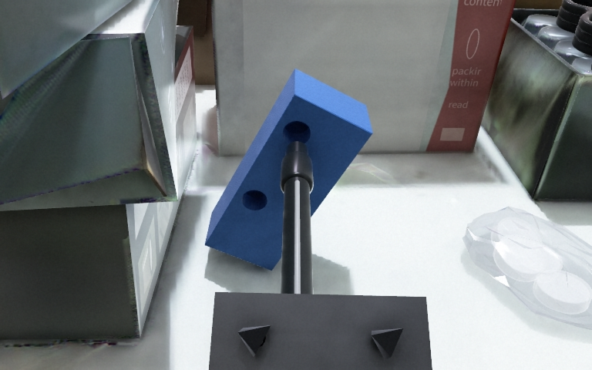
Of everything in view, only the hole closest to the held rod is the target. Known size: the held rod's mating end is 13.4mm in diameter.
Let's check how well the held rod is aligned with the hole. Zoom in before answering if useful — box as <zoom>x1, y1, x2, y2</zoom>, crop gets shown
<zoom>240, 100, 350, 210</zoom>
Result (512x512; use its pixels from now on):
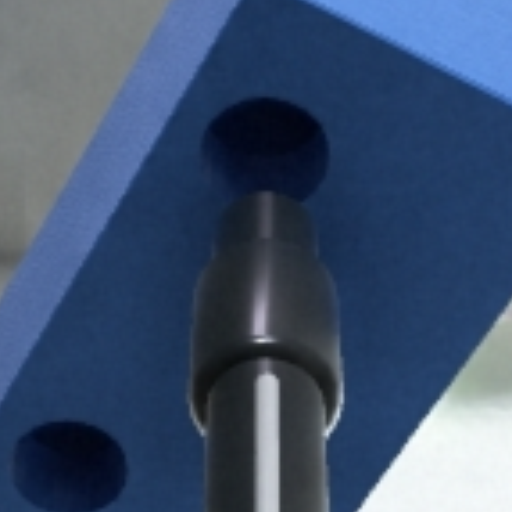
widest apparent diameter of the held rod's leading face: 104 px
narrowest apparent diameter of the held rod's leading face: 90 px
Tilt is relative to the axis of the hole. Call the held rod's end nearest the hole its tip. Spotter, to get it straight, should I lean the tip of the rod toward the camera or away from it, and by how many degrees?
Toward the camera, 1.7°
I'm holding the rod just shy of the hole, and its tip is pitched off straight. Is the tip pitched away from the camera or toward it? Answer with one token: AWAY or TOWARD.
AWAY
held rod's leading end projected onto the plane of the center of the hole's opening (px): (265, 198)
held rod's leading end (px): (265, 232)
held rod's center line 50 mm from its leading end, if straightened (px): (265, 469)
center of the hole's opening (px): (264, 156)
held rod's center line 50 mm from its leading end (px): (265, 458)
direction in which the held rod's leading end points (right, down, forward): [0.00, -0.56, 0.83]
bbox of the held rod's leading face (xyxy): [213, 186, 317, 277]
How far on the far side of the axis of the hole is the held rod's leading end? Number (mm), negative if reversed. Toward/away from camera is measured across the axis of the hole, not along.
6.4
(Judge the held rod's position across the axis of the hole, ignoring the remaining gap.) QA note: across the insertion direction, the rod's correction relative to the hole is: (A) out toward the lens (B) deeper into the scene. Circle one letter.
A
